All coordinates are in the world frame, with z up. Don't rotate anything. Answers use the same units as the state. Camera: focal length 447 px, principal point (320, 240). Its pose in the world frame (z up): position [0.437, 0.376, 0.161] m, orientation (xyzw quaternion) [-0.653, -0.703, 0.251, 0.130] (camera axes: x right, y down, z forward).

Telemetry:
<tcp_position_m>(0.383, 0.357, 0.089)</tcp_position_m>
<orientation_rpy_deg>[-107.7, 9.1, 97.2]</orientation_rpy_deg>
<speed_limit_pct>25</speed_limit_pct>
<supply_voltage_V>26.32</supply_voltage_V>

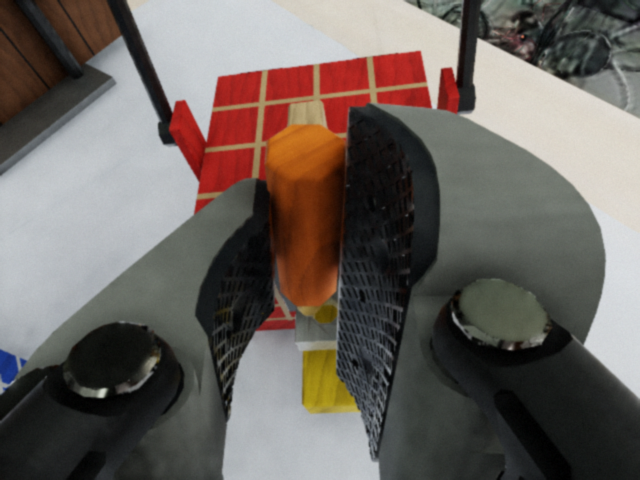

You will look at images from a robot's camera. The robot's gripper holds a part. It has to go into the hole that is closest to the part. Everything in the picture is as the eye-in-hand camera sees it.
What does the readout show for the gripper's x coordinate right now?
0.383

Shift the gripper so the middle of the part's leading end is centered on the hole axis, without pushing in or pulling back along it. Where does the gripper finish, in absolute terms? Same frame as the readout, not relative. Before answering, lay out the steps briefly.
Now at (0.383, 0.357, 0.089)
Move by (-0.001, 0.004, 0.000)
x: 0.383 - 0.001 = 0.382
y: 0.357 + 0.004 = 0.361
z: 0.089 + 0.000 = 0.089
Answer: (0.382, 0.361, 0.089)
